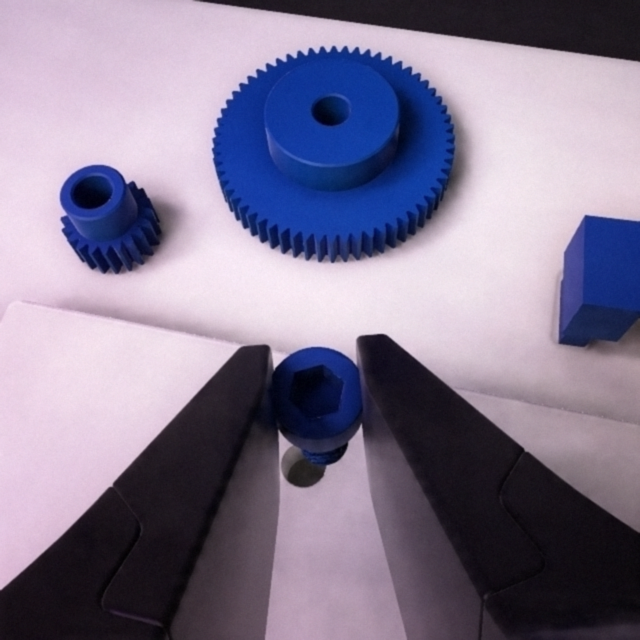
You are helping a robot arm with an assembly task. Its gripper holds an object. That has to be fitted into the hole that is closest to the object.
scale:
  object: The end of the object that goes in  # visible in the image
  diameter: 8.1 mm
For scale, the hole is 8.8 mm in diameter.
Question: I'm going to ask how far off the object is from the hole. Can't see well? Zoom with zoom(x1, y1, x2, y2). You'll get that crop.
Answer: zoom(240, 350, 420, 530)
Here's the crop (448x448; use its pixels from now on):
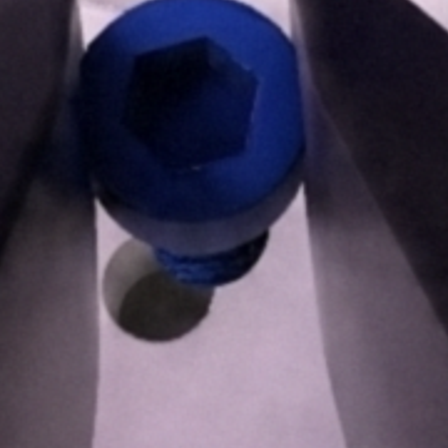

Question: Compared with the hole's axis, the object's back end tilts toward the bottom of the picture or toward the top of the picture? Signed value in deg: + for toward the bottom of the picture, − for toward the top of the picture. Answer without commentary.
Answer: +1

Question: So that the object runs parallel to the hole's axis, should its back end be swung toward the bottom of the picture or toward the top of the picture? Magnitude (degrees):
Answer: Up, 1°

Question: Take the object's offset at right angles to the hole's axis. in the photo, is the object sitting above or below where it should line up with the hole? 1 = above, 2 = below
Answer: 2

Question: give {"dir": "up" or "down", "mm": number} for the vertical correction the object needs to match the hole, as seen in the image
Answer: {"dir": "up", "mm": 2}

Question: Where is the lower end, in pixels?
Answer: [208, 227]

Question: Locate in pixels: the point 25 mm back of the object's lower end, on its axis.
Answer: [193, 120]

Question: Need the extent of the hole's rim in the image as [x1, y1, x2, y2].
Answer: [103, 231, 213, 341]

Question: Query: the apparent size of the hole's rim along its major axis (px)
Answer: 111 px

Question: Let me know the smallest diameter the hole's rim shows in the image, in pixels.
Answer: 107 px

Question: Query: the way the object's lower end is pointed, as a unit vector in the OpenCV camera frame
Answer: [0.04, 0.39, 0.92]

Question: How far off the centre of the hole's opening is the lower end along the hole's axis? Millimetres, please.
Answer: Hard to tell from nearly end-on: probably 19 to 34 mm. A look from the side would settle it.

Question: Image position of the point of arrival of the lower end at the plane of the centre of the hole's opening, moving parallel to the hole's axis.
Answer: [220, 308]
